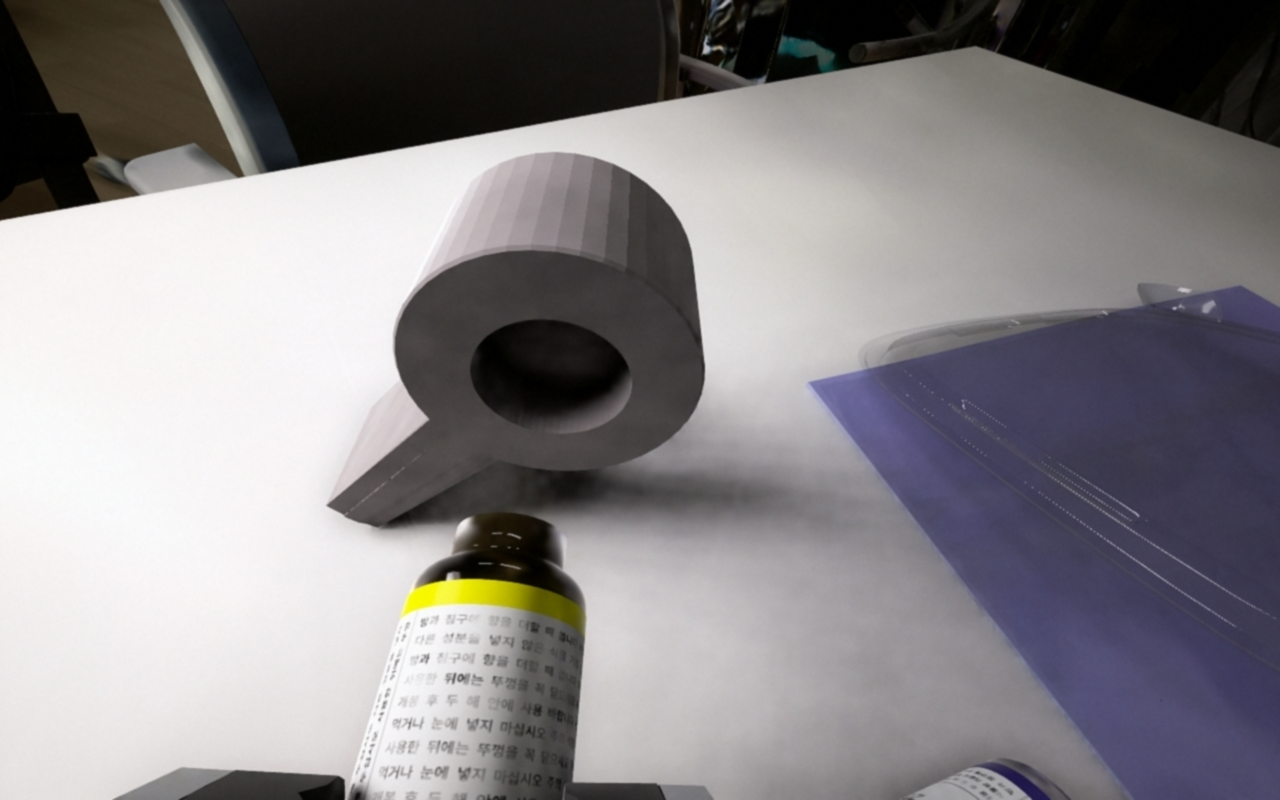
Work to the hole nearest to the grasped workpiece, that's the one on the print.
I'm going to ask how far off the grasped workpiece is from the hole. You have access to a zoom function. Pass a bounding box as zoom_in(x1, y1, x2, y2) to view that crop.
zoom_in(50, 40, 810, 800)
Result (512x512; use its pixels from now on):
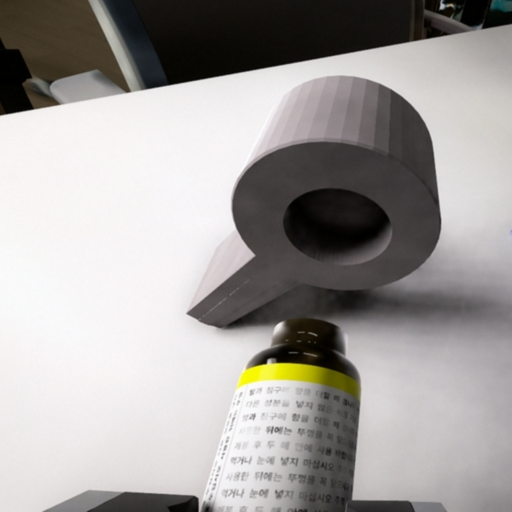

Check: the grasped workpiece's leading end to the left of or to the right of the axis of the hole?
left

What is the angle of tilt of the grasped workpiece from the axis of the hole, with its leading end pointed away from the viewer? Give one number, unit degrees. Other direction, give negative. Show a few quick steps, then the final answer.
If it were straight, the grasped workpiece would be seen about 62° from end-on
It's seen about 65° from end-on
Its rear end leans 65 - 62 = 3° away from the viewer, so its leading end points toward the viewer
Answer: -3

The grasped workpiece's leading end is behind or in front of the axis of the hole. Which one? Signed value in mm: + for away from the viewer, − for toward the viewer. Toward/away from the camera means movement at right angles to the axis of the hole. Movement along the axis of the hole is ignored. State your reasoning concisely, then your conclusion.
Leading end at (311, 336), hole at (338, 230)
Gap along the axis ≈ 25.0 mm
Pushed straight in, it lands at (327, 250)
Its miss has a component of 21.5 px away from the viewer
Scale that way ≈ 2.62 px/mm
Offset = 21.5 / 2.62 = 8.2 mm
Answer: 8.2
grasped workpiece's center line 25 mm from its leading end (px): (286, 469)
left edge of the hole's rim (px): (283, 221)
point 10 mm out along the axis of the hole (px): (333, 261)
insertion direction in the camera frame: [0.00, -0.73, 0.68]
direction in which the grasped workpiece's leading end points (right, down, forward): [0.03, -0.76, 0.65]
